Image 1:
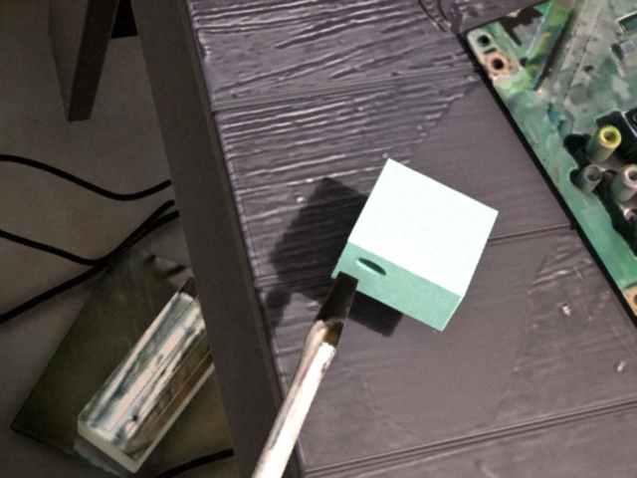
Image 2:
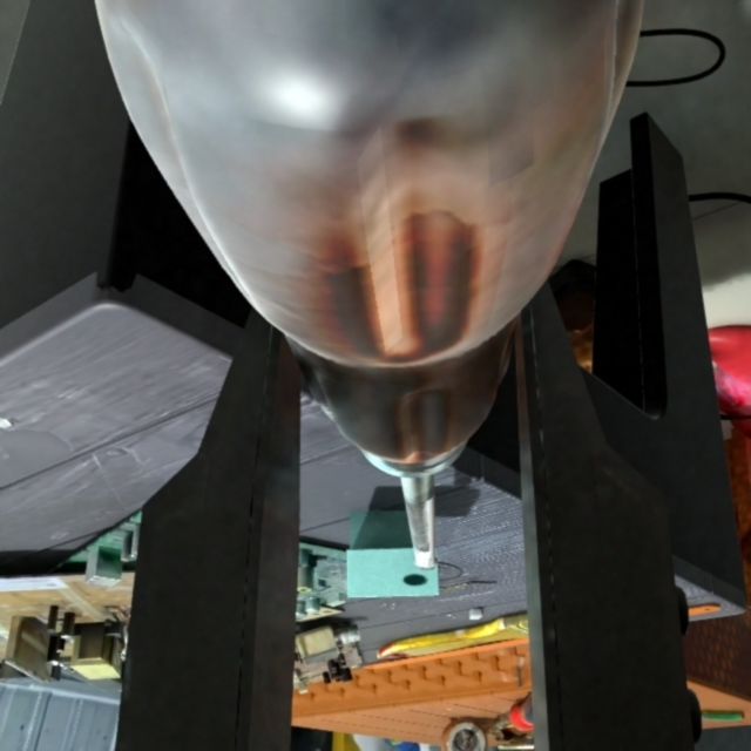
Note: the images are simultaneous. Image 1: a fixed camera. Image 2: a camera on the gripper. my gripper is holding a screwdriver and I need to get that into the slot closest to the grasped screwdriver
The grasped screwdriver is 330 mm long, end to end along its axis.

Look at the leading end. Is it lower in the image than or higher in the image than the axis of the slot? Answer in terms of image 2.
higher
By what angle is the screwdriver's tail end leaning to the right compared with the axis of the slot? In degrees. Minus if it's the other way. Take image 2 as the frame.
-3
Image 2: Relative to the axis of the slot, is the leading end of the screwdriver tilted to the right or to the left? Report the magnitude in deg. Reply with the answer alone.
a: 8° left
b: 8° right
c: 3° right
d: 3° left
c
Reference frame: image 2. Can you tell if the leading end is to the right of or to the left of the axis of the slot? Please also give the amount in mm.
right, 4.2 mm
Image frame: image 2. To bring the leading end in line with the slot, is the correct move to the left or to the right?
left
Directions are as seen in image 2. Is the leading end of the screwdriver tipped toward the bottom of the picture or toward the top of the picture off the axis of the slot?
down
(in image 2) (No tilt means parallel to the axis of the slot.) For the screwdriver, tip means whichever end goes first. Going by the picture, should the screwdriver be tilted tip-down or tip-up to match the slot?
tip-up
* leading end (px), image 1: (349, 275)
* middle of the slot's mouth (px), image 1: (370, 266)
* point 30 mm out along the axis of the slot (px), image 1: (332, 345)
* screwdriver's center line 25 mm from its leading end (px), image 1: (319, 347)
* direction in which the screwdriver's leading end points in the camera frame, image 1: [0.33, -0.77, 0.55]
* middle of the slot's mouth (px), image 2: (415, 579)
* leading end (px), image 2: (426, 569)
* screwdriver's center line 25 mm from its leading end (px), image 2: (425, 561)
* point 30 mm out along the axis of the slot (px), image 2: (418, 580)
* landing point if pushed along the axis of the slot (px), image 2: (426, 569)
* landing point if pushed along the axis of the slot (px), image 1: (352, 268)
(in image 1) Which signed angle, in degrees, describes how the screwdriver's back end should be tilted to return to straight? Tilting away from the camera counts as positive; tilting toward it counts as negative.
-6°
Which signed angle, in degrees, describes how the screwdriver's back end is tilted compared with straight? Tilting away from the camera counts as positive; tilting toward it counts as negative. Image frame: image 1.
+6°
